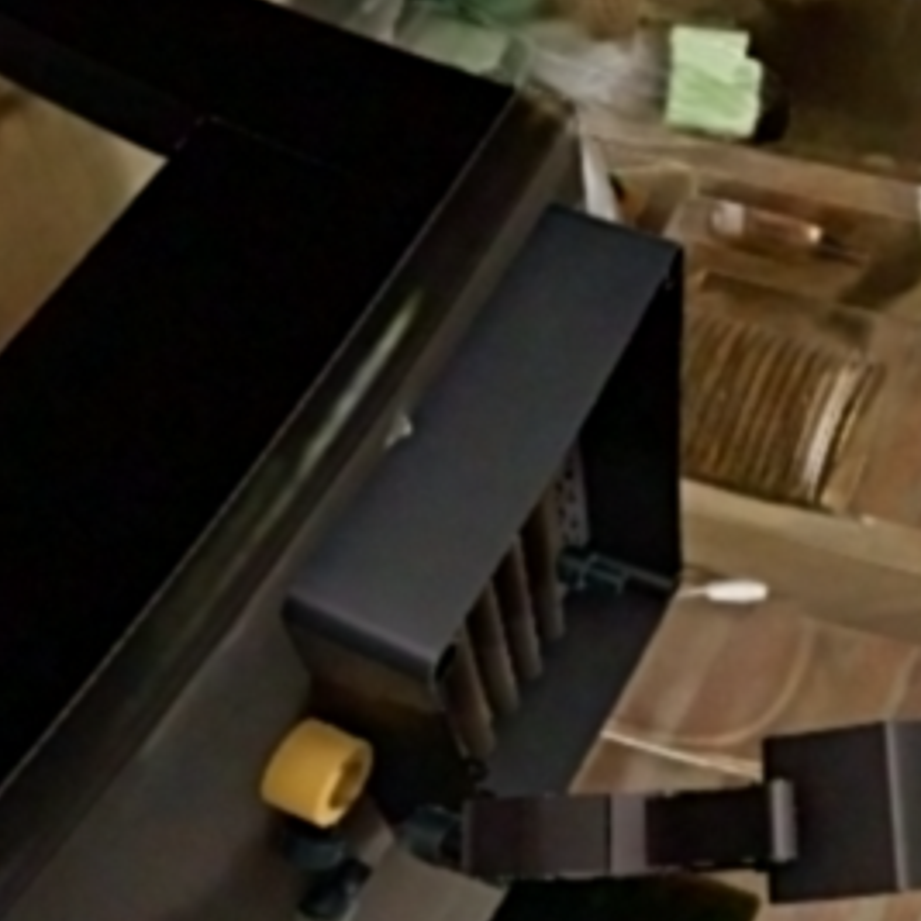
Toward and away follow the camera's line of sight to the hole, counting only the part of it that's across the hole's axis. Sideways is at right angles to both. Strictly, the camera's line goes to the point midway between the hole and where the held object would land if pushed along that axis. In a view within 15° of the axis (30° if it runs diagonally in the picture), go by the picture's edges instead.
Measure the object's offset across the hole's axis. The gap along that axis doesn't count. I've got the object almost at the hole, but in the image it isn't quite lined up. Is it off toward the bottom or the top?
bottom
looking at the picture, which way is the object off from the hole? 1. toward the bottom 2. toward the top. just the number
1
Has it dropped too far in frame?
Yes
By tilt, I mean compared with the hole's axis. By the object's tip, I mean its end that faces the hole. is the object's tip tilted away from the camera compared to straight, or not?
yes
